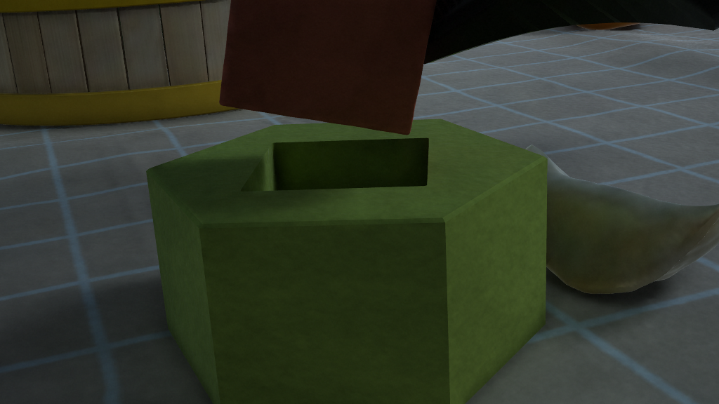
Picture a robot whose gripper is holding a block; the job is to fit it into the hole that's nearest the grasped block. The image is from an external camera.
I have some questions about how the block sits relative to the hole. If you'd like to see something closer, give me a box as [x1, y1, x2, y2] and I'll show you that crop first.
[170, 0, 550, 380]
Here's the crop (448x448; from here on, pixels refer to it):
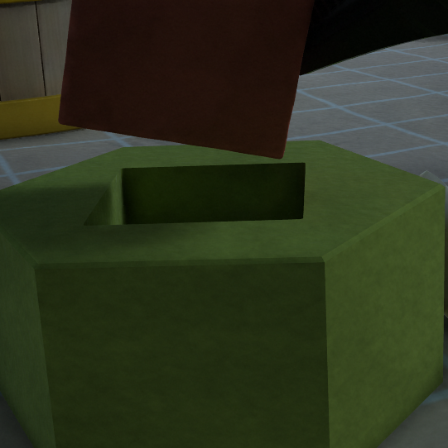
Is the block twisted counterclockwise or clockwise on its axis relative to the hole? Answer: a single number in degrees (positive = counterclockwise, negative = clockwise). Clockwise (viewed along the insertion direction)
+5
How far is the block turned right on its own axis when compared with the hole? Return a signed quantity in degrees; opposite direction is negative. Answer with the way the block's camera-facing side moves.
+5
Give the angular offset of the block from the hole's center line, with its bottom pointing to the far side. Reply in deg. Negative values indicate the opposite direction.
+3
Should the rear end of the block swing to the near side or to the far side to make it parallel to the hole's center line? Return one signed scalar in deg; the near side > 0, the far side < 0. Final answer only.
-3
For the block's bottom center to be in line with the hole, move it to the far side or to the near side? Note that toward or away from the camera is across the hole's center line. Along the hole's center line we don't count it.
Far side
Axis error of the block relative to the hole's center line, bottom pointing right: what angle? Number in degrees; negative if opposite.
-13
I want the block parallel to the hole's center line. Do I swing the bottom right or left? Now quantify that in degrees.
13° right
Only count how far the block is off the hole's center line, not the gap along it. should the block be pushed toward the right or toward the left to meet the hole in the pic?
toward the right
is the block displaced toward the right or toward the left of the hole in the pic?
toward the left
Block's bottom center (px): (175, 115)
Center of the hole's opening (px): (203, 191)
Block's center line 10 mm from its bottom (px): (184, 57)
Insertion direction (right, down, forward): [0.06, 0.95, 0.32]
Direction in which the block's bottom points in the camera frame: [-0.17, 0.92, 0.35]
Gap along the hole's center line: 14.5 mm
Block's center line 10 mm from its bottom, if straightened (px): (170, 55)
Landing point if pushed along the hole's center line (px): (181, 198)
